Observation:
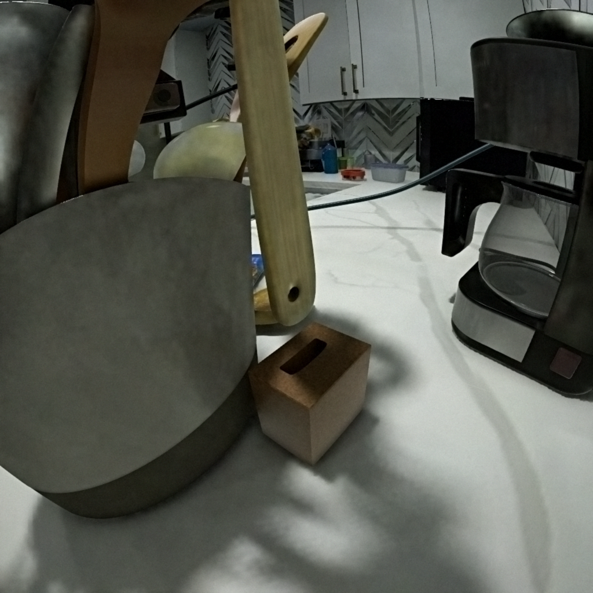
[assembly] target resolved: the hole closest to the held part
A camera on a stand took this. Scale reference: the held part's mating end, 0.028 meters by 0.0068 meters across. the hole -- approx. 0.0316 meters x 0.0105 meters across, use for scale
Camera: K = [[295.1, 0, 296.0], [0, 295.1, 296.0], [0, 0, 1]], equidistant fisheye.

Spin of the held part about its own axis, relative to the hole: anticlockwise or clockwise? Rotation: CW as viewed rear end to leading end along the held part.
Clockwise
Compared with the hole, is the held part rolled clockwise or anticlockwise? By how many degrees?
3° clockwise
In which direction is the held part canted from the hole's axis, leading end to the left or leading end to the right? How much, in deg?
2° right
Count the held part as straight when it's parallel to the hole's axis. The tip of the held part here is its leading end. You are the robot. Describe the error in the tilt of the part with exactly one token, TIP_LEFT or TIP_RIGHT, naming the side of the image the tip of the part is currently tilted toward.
TIP_RIGHT
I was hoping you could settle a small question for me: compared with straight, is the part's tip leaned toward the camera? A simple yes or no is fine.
No
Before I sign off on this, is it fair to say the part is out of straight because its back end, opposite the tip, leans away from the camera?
No
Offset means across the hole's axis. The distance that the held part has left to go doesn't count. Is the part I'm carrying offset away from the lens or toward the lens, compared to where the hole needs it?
It's offset away from the lens.
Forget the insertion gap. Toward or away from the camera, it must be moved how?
Toward the camera
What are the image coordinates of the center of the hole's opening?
[305, 355]
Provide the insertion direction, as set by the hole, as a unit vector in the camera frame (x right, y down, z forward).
[0.06, 0.87, 0.50]
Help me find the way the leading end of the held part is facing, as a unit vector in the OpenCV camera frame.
[0.09, 0.83, 0.54]
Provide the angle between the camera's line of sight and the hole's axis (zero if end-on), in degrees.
49
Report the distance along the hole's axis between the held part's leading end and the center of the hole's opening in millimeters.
21.4 mm
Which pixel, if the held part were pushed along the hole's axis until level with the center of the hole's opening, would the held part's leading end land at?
[299, 351]
